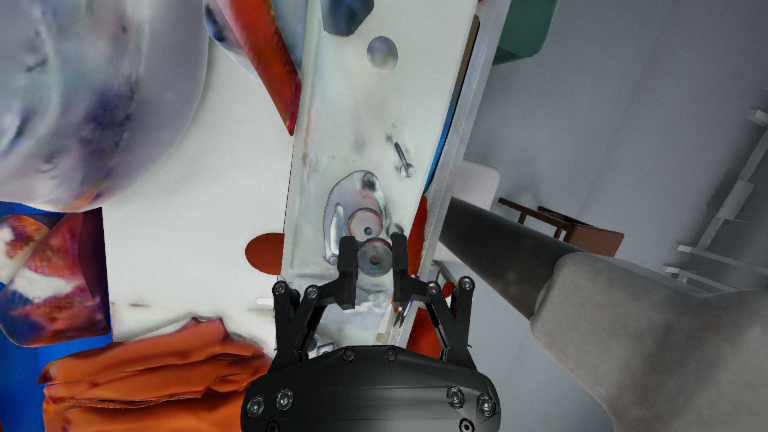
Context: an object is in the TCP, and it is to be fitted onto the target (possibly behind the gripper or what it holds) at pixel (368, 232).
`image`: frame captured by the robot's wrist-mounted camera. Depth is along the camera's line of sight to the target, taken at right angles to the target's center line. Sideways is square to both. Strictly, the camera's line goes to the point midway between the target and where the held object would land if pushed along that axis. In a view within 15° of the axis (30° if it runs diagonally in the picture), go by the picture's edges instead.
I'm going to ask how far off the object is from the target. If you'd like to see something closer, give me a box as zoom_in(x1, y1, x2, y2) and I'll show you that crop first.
zoom_in(340, 200, 440, 300)
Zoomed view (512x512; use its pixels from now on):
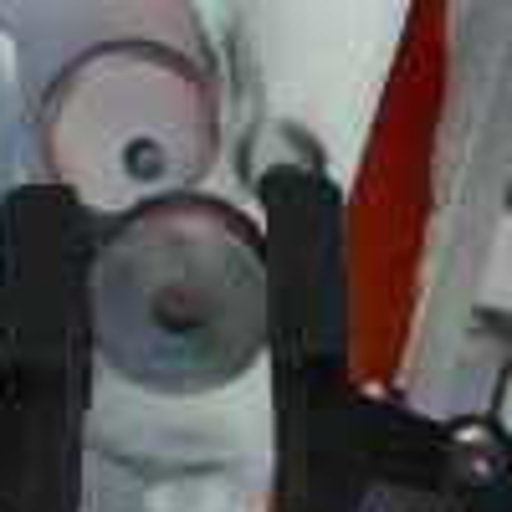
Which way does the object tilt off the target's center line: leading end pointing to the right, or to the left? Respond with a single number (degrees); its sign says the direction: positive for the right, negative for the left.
12
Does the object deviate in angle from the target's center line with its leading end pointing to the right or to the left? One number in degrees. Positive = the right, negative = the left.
12
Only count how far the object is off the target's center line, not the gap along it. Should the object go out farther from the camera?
No
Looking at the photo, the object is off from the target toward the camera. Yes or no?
No
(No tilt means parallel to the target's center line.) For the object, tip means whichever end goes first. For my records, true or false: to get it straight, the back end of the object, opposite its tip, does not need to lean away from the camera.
False
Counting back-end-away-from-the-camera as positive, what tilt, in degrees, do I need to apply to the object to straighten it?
9 degrees
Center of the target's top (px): [145, 166]
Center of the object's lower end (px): [185, 277]
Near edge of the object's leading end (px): [152, 194]
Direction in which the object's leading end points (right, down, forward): [0.03, -0.22, 0.97]
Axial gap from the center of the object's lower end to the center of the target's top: 30.4 mm
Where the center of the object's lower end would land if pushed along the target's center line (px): [144, 181]
